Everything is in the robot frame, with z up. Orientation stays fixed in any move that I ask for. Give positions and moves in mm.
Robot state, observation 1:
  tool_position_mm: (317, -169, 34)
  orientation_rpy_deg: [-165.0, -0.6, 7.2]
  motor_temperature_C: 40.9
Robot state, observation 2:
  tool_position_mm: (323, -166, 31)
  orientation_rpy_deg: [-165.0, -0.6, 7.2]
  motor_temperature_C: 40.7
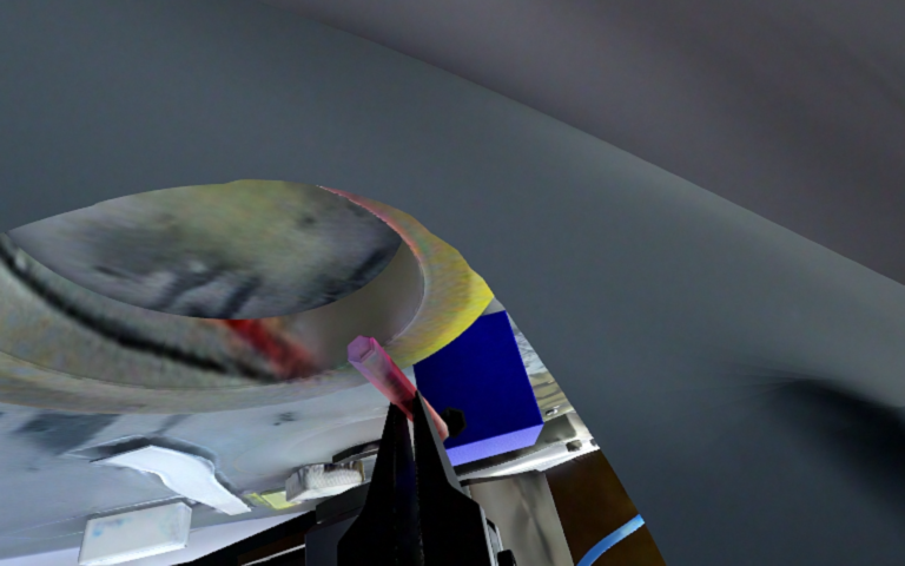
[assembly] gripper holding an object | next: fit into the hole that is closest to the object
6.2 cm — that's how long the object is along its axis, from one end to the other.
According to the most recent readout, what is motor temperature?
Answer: 40.7 C

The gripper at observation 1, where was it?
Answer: (317, -169, 34)

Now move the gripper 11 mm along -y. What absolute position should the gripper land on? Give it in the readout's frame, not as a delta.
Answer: (323, -177, 31)
